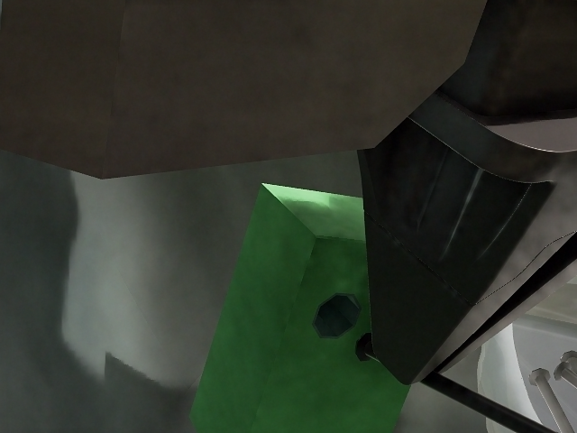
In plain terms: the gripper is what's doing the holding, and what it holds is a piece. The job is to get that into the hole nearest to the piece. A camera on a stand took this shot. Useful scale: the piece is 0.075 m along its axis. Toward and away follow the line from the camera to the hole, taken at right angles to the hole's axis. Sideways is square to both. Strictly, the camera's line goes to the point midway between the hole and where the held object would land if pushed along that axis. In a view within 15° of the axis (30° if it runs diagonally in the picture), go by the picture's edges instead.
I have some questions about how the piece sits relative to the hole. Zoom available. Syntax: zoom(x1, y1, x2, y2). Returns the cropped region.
zoom(270, 193, 510, 433)
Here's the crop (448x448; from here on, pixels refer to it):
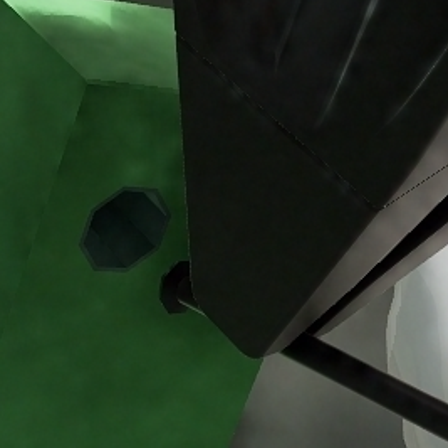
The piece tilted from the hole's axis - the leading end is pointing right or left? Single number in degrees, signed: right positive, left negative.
-15
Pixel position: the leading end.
[176, 284]
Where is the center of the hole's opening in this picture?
[125, 229]
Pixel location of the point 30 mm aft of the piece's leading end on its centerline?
[378, 387]
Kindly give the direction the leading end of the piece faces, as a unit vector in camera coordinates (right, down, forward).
[-0.60, -0.22, 0.77]
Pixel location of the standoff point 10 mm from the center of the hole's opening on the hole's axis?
[165, 274]
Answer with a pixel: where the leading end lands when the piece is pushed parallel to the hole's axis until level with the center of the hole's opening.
[127, 230]
